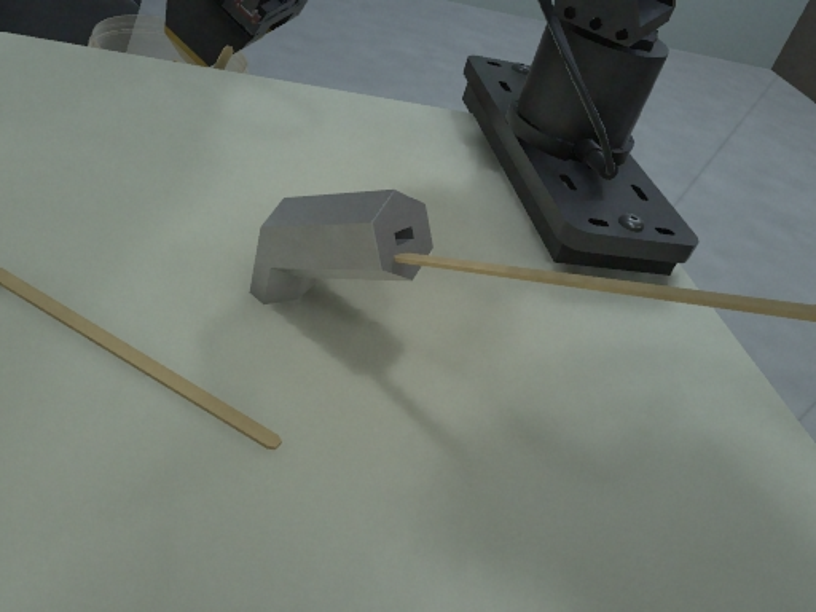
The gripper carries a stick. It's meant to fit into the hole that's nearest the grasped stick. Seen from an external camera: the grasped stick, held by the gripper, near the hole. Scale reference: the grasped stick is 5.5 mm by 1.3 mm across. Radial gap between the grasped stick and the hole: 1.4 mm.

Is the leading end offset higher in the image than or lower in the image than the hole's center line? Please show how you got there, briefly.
Leading end at (397, 256), hole at (404, 235)
Gap along the axis ≈ 2.1 mm
Pushed straight in, it lands at (392, 256)
Its miss has a component of 20.7 px down in the image
Scale that way ≈ 3.25 px/mm
Offset = 20.7 / 3.25 = 6.4 mm
=> Lower
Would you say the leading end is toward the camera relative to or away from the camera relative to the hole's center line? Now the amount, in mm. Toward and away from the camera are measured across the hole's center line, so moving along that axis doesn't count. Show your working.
Leading end at (397, 256), hole at (404, 235)
Gap along the axis ≈ 2.1 mm
Pushed straight in, it lands at (392, 256)
Its miss has a component of 11.7 px toward the camera
Scale that way ≈ 2.2 px/mm
Offset = 11.7 / 2.2 = 5.3 mm
=> 5.3 mm toward
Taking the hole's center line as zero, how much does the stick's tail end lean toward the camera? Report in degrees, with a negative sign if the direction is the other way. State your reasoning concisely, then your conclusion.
Leading end at (397, 256)
50 mm back along its center line: (528, 274)
If it were straight, that would be at (538, 257)
The difference has a component of 9.0 px toward the camera
At about 2.11 px/mm, that's 9.0 / 2.11 = 4.3 mm
Its tail end leans asin(4.3 / 50) = 5° that way, so its leading end points away from the camera
=> 5
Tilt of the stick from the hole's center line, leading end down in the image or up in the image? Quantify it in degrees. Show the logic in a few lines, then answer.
Leading end at (397, 256)
50 mm back along its center line: (528, 274)
If it were straight, that would be at (538, 257)
The difference has a component of 16.8 px down in the image
At about 3.86 px/mm, that's 16.8 / 3.86 = 4.4 mm
Its tail end leans asin(4.4 / 50) = 5° that way, so its leading end points up in the image
=> 5° up
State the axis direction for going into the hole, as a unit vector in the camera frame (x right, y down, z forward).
[-0.74, -0.05, 0.67]
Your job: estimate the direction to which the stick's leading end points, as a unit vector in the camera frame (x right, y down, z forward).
[-0.68, -0.14, 0.72]
